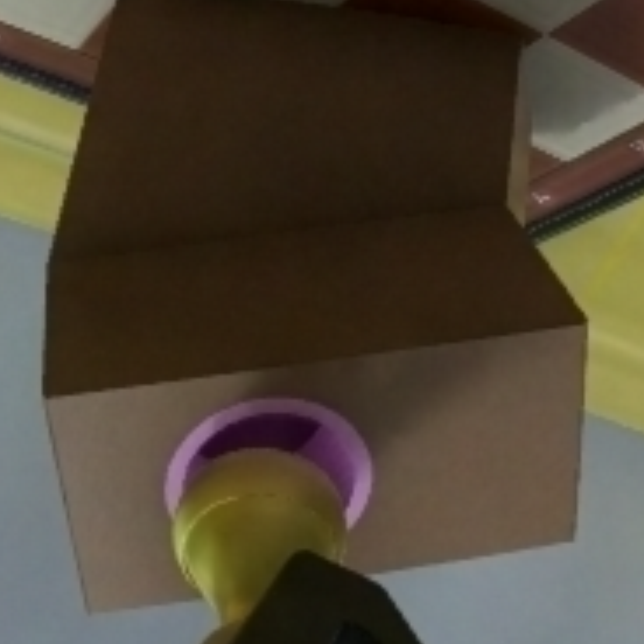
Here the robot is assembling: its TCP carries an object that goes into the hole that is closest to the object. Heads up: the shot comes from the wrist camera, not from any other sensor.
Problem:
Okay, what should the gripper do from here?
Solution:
Swing the object's back end 7.1 deg right, pivoting on its leading end. Move the object 2.2 mm right and 2.2 mm closer to the camera. Then guide it straight in.
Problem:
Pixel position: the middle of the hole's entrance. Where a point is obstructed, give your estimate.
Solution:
(269, 486)
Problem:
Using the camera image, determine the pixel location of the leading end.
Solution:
(260, 512)
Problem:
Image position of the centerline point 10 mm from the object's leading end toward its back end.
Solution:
(260, 554)
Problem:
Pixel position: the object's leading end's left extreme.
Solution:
(179, 523)
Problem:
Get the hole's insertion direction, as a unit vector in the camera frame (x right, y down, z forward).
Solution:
[-0.10, -0.49, 0.87]
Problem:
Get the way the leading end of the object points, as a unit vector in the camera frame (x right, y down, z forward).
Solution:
[0.03, -0.51, 0.86]
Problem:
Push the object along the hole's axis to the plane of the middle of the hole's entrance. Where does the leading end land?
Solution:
(257, 501)
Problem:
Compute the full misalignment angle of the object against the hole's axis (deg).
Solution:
7.1
